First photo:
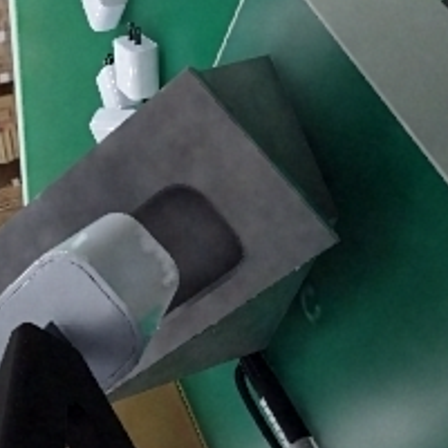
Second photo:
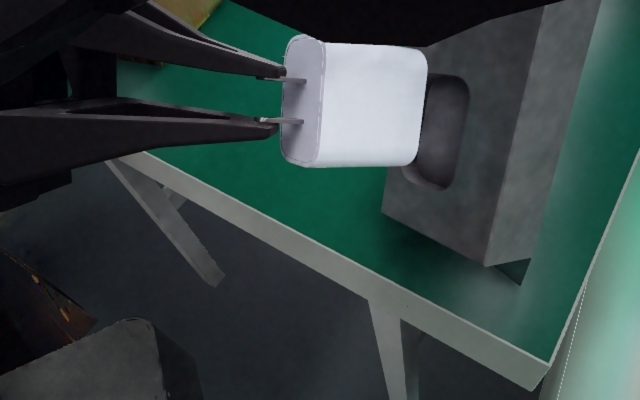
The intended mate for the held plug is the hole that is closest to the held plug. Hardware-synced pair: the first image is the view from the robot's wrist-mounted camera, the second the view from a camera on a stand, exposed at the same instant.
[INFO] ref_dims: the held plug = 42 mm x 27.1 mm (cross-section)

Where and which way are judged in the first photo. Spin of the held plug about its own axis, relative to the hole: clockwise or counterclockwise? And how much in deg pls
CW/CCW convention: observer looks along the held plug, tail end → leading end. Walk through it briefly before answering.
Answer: Across its leading end, its midline runs from [66, 250] to [135, 328]
Matched to the hole, that would run from [69, 247] to [132, 330]
So it's rolled about 5° counterclockwise
Final answer: 5° counterclockwise
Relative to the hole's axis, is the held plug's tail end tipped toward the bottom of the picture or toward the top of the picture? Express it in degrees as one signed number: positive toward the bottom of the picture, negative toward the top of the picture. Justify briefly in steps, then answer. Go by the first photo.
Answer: Leading end at [100, 288]
30 mm back along its center line: [60, 330]
If it were straight, that would be at [62, 331]
The difference has a component of 0.9 px toward the top of the picture
At about 4.46 px/mm, that's 0.9 / 4.46 = 0.2 mm
Its tail end leans asin(0.2 / 30) = 0° that way
Final answer: 0
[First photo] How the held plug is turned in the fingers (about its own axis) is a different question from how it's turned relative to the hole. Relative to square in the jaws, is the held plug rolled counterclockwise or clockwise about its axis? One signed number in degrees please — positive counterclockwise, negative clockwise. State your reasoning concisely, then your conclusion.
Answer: Across its leading end, its midline runs from [66, 250] to [135, 328]
Square in the fingers, that would run from [70, 247] to [131, 331]
So it's rolled about 6° counterclockwise
Final answer: 6
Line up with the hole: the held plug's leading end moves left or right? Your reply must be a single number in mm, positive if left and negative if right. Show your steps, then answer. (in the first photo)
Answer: Leading end at [100, 288], hole at [158, 260]
Gap along the axis ≈ 25.7 mm
Pushed straight in, it lands at [122, 263]
Its miss has a component of 35.6 px left
Scale that way ≈ 3.23 px/mm
Offset = 35.6 / 3.23 = 11.0 mm
Final answer: -11.0
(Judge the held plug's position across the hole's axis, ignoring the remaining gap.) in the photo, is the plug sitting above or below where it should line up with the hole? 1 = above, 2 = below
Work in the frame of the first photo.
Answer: 2
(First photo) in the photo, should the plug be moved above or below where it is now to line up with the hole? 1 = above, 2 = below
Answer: 1
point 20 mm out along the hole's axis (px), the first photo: [145, 280]
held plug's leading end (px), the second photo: [398, 108]
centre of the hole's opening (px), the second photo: [431, 132]
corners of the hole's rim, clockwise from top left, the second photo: [415, 71], [474, 77], [449, 197], [397, 176]
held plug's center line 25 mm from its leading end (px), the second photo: [344, 104]
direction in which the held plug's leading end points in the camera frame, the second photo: [0.84, -0.06, 0.54]
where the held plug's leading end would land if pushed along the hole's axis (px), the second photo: [446, 111]
